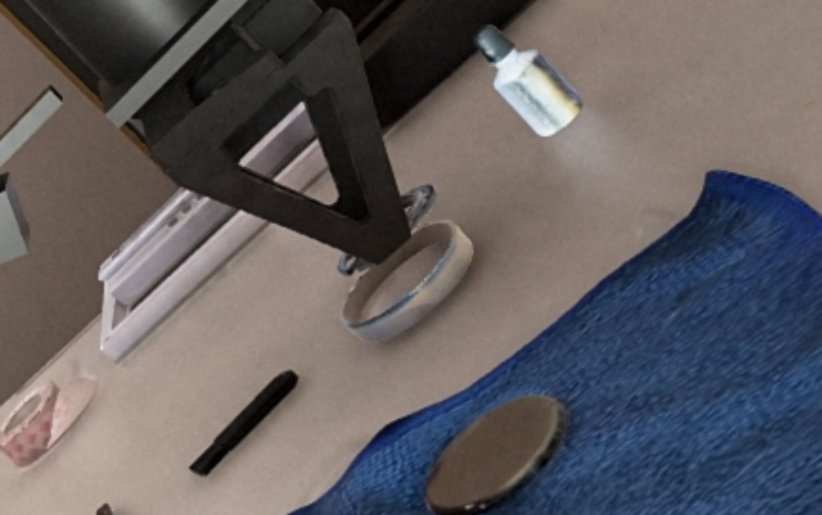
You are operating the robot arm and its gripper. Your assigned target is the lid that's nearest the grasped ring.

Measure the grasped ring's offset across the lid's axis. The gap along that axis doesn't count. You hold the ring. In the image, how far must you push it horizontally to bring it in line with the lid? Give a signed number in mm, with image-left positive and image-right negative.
+6.9 mm

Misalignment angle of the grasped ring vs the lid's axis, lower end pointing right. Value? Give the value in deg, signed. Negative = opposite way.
1.2

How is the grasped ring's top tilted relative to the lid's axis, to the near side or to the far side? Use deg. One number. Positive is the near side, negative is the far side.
-3.1

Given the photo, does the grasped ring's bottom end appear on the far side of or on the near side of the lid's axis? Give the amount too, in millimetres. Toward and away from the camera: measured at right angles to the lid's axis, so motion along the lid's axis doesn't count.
0.4 mm to the near side

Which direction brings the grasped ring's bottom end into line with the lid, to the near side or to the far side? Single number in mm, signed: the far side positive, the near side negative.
0.4
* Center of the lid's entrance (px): (396, 272)
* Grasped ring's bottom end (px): (388, 233)
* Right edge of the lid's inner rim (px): (449, 224)
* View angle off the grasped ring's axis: 74.0°
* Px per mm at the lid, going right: 3.2
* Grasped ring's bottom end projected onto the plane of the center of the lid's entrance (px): (412, 258)
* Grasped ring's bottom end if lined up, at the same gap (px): (372, 248)
